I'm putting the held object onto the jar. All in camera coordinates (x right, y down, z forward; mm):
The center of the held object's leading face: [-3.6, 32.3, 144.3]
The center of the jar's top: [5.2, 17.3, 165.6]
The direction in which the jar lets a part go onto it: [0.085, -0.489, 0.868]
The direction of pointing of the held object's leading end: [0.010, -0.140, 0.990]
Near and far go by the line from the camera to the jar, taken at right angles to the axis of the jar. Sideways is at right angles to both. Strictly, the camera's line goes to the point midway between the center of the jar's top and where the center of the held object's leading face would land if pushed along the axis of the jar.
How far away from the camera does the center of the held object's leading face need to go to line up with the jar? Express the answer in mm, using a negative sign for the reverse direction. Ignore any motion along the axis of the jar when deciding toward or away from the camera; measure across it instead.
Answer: -3.3

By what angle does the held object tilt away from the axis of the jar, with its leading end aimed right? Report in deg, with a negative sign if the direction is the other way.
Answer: -2

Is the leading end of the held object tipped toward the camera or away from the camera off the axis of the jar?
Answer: away

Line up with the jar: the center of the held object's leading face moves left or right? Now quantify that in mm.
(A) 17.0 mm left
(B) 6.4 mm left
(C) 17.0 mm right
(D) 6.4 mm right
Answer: D
